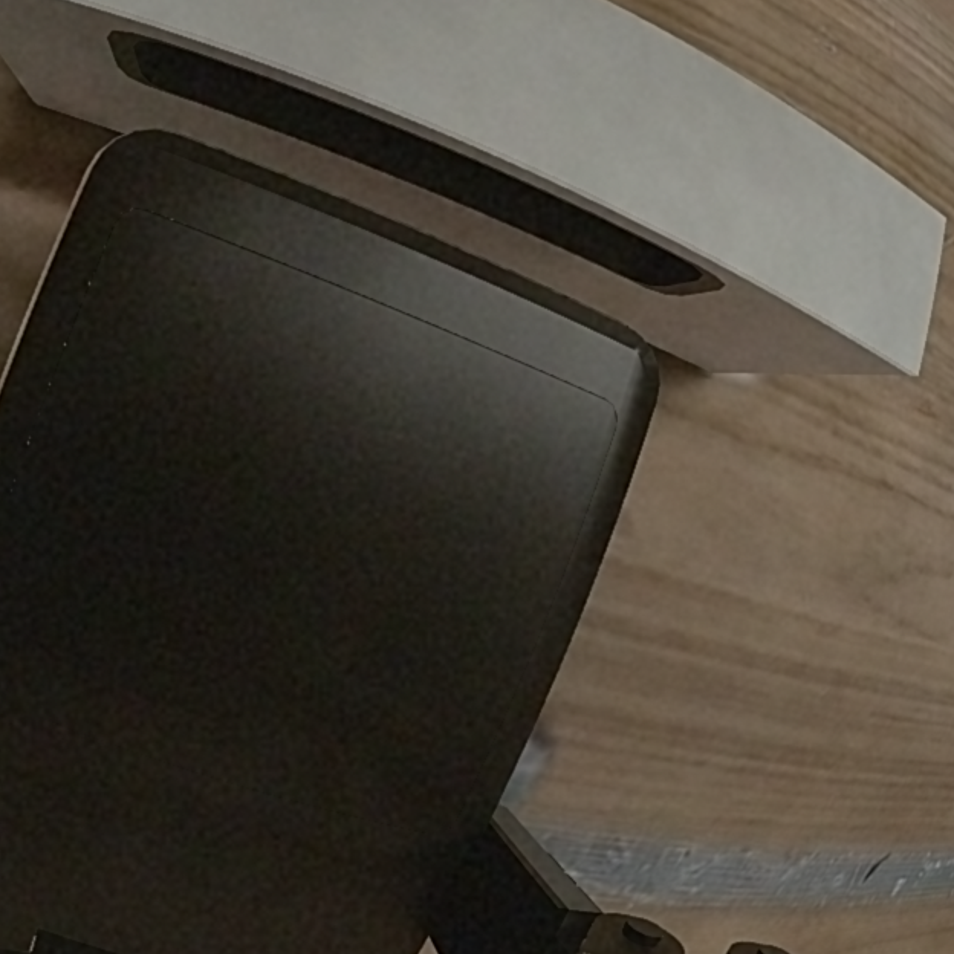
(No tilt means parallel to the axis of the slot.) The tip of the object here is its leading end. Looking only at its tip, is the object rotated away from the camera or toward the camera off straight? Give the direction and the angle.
Away from the camera, 3°
